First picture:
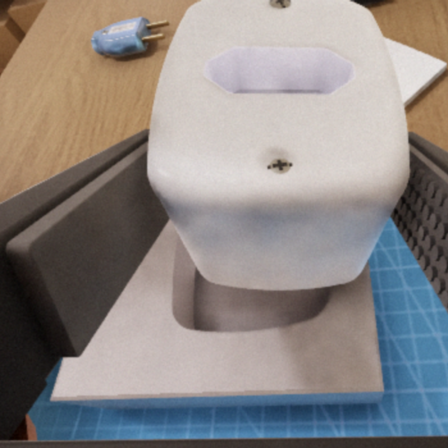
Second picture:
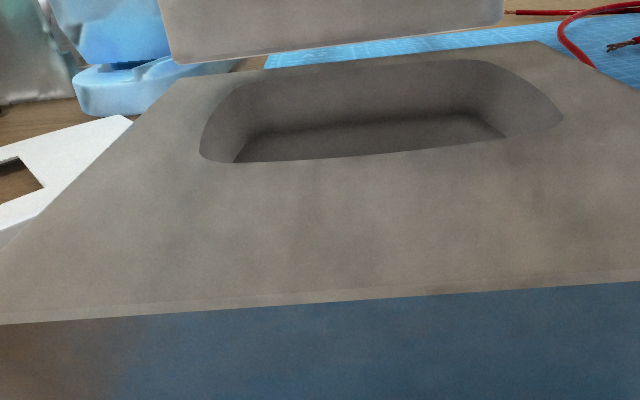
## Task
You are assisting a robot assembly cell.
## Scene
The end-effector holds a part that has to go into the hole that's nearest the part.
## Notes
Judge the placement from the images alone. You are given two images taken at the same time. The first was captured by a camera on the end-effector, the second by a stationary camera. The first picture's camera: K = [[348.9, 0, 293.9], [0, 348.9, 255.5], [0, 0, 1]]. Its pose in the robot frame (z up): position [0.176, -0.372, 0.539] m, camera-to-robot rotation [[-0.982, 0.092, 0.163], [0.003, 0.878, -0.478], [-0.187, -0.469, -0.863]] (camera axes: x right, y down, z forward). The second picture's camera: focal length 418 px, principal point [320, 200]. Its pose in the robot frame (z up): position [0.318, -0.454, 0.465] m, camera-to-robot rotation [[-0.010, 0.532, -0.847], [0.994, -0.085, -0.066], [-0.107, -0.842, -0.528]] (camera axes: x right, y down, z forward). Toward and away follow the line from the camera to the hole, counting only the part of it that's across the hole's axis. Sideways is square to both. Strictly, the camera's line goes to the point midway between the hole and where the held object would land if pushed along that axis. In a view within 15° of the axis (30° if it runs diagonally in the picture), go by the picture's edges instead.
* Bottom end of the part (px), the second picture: [333, 46]
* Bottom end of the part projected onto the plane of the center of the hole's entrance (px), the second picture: [337, 86]

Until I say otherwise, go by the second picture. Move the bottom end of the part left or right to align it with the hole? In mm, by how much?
Right, 7.7 mm

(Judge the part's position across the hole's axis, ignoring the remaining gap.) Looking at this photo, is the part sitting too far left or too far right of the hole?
It's sitting too far left.
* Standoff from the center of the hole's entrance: 11.0 mm
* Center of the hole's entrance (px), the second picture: [366, 100]
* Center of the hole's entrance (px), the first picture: [251, 229]
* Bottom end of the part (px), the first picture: [281, 192]
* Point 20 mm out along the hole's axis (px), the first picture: [234, 197]
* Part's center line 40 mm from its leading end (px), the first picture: [280, 95]
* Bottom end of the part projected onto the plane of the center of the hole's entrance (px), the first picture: [287, 209]

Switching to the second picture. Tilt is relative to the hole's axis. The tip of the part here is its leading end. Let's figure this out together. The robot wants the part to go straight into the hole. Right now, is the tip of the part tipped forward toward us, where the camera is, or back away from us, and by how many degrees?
Forward toward us, 12 degrees.

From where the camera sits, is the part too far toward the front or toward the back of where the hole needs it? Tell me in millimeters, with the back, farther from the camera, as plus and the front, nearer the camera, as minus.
+14.1 mm
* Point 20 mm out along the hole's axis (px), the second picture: [362, 16]
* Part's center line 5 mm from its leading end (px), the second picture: [331, 26]

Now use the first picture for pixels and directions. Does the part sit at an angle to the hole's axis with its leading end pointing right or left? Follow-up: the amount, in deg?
Left, 12°
